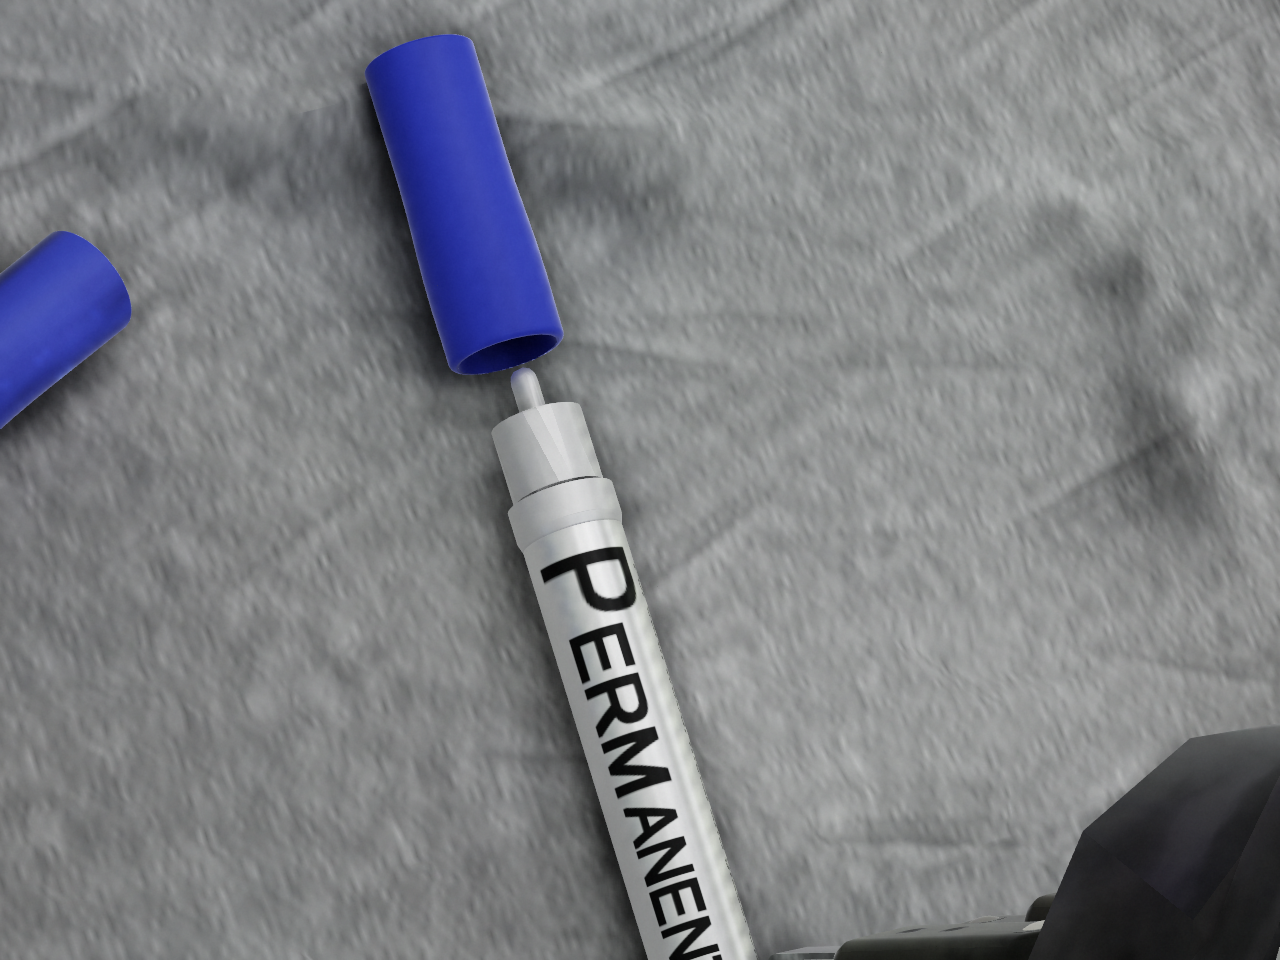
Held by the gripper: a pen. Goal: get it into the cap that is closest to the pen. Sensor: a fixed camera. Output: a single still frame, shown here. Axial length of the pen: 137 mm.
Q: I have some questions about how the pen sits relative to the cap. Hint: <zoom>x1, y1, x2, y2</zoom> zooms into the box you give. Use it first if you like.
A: <zoom>340, 240, 750, 650</zoom>
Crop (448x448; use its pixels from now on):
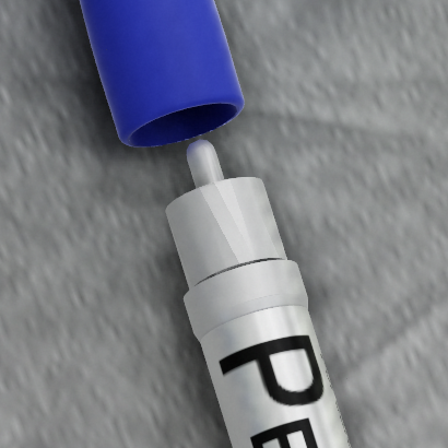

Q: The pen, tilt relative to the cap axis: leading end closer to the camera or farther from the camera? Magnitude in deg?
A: 1 degree farther

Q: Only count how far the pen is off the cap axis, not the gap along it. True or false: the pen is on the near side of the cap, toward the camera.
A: True

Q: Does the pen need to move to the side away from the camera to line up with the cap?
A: Yes
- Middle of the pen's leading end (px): [196, 140]
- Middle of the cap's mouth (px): [183, 124]
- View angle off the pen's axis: 74 degrees
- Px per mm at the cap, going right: 7.9
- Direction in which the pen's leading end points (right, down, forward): [-0.29, -0.92, 0.25]

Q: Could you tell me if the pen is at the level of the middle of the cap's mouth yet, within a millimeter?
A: No
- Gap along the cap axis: 3 mm
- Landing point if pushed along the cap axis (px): [190, 119]
